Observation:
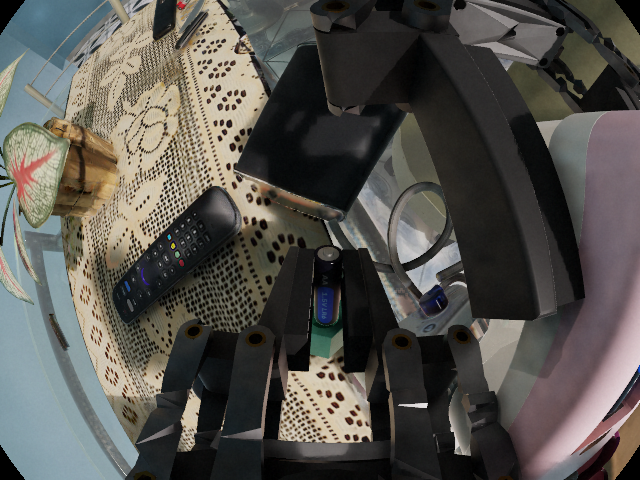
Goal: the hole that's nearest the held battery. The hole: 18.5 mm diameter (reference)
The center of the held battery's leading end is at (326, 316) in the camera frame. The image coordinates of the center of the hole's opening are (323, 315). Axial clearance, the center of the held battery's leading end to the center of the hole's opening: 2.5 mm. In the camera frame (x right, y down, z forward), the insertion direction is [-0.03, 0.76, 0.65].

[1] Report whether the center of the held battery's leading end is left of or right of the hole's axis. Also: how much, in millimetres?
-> 1.6 mm right
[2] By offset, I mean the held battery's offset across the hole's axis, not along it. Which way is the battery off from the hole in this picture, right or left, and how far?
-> Right, 1.6 mm
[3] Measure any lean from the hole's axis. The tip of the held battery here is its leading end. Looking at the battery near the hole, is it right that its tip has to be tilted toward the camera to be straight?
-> No
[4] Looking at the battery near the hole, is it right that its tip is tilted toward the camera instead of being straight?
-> Yes
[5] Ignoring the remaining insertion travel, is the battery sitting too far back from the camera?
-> No.
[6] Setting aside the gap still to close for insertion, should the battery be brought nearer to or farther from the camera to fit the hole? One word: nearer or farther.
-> farther
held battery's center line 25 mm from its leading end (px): (327, 288)
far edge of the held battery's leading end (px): (326, 307)
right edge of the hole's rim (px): (339, 316)
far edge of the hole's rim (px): (324, 302)
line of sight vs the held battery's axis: 36 degrees
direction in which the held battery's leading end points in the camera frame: [0.00, 0.80, 0.61]
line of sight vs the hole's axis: 33 degrees
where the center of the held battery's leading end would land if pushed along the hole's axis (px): (326, 318)
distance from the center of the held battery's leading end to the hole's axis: 2.7 mm
